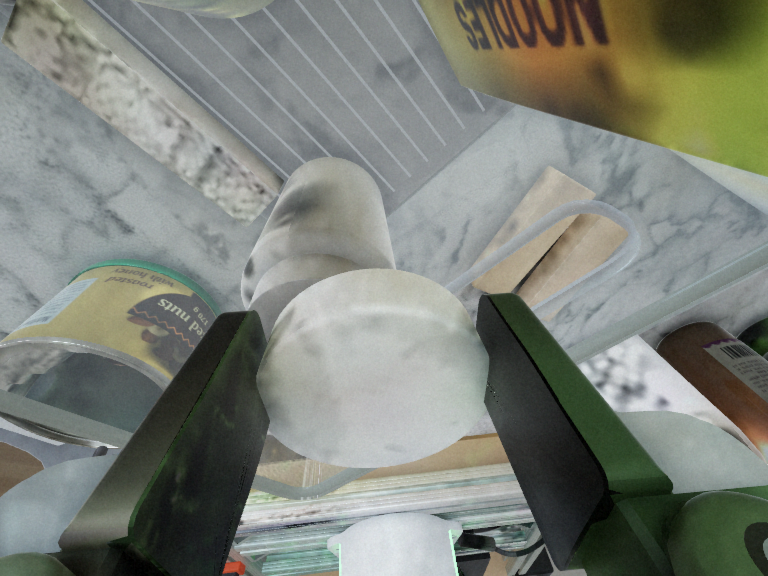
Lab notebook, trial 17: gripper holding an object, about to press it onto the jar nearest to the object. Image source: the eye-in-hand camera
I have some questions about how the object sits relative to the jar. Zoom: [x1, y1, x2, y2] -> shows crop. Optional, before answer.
[200, 100, 600, 500]
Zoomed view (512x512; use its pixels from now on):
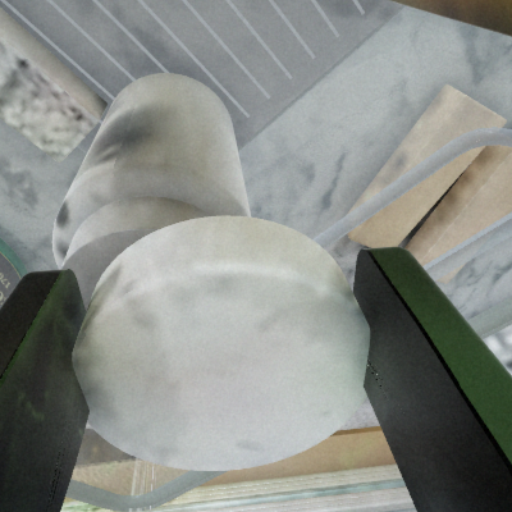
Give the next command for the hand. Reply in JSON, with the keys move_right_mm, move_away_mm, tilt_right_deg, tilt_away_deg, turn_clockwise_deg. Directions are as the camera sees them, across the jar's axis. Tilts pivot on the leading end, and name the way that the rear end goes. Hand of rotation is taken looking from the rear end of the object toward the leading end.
{"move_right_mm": -14.4, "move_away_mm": 10.5, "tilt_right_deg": 1, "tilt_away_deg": 4, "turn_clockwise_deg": 0}
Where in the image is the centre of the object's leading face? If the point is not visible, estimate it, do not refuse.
(222, 327)
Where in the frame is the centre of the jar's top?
(151, 303)
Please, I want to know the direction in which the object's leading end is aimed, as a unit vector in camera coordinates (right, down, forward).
[-0.07, -0.53, 0.85]
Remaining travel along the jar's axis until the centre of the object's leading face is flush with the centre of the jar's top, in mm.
16.4 mm
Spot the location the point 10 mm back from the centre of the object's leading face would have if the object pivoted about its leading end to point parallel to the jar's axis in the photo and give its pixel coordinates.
(226, 374)
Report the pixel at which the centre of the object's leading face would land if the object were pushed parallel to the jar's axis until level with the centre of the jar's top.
(218, 268)
